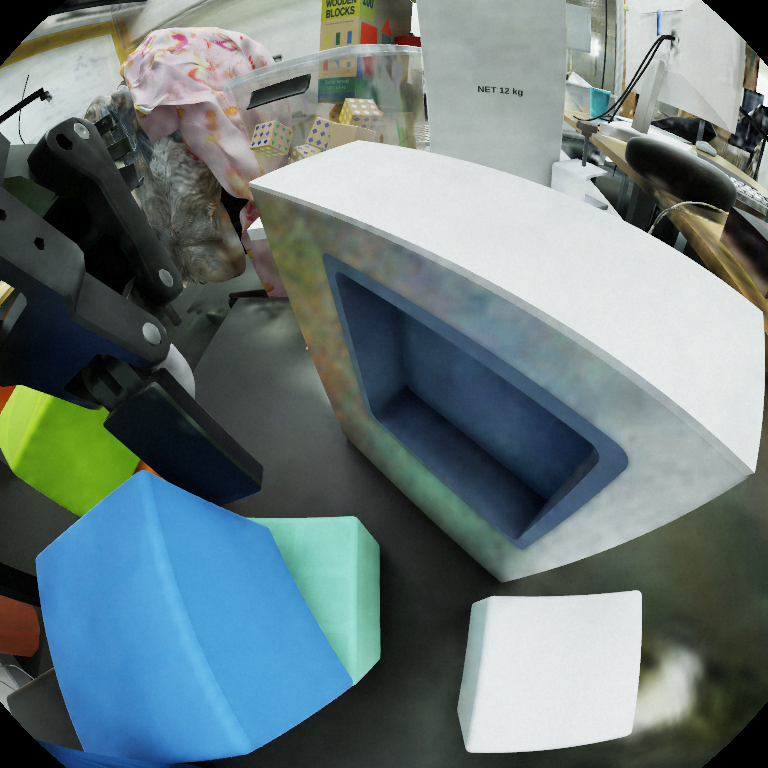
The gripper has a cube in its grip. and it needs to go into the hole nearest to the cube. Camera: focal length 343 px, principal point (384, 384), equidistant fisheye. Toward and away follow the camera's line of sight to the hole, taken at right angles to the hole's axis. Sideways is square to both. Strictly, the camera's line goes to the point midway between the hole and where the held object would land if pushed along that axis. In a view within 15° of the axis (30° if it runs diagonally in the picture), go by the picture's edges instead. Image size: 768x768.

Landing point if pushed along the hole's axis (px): (444, 445)

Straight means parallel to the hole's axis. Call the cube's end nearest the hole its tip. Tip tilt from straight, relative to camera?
10° toward the camera.

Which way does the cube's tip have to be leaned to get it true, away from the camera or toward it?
Away

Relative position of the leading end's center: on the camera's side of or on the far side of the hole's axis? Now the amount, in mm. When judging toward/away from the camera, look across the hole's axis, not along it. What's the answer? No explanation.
6.6 mm to the far side

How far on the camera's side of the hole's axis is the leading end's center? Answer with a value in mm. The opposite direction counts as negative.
-6.6
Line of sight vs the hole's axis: 68°
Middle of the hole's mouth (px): (441, 428)
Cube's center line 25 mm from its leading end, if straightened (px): (190, 652)

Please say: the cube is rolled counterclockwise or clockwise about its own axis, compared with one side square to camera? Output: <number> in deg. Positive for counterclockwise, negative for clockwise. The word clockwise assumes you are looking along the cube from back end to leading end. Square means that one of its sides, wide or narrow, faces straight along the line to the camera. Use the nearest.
13
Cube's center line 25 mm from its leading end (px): (190, 635)

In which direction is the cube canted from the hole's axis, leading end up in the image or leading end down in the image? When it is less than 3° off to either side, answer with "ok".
Down

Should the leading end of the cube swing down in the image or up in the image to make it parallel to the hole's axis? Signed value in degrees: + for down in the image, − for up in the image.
-8
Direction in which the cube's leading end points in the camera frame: [0.83, -0.55, 0.13]
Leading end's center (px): (259, 603)
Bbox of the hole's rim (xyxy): [333, 268, 613, 540]
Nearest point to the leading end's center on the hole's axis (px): (242, 597)
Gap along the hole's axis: 59.6 mm
